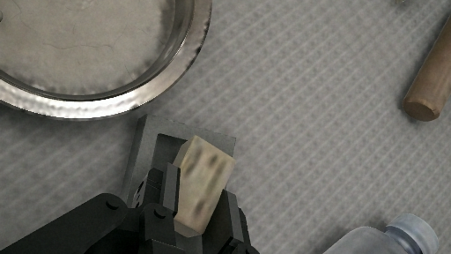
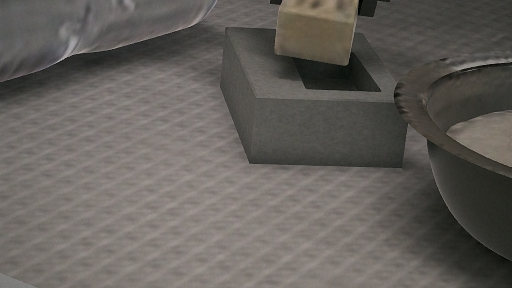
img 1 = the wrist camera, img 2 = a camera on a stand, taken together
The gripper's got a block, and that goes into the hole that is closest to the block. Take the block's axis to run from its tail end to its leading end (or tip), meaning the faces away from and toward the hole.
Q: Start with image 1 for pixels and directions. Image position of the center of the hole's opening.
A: (172, 177)
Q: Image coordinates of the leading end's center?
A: (186, 190)
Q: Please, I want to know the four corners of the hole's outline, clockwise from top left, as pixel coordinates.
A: (158, 132), (203, 144), (187, 222), (139, 213)
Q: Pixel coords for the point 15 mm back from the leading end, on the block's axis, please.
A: (198, 184)
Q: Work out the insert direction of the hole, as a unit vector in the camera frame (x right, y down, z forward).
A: [-0.38, 0.10, 0.92]
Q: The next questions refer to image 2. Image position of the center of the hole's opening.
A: (331, 69)
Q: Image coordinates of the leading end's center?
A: (318, 30)
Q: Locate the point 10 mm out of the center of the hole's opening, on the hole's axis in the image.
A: (335, 42)
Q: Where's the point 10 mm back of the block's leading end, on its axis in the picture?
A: (322, 5)
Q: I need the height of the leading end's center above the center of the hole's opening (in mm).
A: 12.5 mm
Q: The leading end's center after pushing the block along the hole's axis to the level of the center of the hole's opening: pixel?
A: (315, 64)
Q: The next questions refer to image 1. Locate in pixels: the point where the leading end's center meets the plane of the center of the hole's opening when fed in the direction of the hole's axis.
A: (179, 189)
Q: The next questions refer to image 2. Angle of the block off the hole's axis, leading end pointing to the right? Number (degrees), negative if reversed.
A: -1
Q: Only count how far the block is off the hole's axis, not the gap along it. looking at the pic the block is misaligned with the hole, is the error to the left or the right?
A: to the left
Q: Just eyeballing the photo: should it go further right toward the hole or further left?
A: It should go further right.
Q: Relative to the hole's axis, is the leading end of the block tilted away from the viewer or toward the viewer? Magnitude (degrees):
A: Away, 13 degrees
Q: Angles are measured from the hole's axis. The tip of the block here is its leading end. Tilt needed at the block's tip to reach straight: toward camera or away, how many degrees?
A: Toward, 13°
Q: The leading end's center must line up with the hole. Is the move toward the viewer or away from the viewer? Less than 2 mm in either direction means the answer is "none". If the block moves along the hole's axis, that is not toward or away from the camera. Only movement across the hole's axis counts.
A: Toward
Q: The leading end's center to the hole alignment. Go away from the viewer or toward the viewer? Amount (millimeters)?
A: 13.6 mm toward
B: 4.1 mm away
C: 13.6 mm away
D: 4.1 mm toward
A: D
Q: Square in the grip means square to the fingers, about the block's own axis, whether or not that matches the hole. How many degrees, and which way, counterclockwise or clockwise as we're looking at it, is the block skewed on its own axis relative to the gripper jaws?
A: 5 degrees clockwise
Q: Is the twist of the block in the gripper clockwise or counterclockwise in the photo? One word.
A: clockwise
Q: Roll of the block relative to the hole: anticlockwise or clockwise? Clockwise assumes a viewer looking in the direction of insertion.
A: Clockwise
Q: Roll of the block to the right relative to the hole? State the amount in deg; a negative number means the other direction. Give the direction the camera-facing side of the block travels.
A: -17
